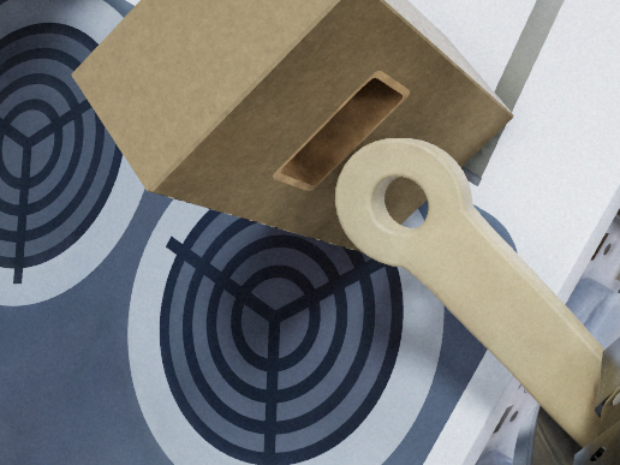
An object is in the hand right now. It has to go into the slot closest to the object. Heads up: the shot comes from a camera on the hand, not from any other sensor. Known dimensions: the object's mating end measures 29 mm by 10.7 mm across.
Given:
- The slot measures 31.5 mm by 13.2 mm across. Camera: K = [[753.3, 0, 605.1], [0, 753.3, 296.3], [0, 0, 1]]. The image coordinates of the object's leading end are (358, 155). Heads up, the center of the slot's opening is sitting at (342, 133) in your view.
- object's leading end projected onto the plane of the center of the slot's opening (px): (339, 130)
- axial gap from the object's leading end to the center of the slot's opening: 8.1 mm
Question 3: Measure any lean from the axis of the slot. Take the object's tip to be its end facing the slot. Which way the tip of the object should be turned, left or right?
It should be turned to the right.
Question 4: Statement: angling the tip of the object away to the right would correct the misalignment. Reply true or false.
true
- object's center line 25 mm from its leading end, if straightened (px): (419, 234)
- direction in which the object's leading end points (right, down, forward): [-0.68, -0.72, -0.13]
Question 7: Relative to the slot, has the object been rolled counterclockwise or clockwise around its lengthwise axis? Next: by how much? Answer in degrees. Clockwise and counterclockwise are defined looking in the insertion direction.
1 degree counterclockwise
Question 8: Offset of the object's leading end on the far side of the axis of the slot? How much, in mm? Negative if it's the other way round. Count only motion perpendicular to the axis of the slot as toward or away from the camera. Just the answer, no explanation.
-1.5
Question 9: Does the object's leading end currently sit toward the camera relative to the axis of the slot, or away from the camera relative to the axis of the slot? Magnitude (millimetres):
1.5 mm toward
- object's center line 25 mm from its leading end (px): (436, 235)
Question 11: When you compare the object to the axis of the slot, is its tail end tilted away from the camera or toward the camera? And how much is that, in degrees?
21 degrees away
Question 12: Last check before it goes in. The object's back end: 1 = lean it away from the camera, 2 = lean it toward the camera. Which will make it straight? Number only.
2
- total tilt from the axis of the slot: 22 degrees
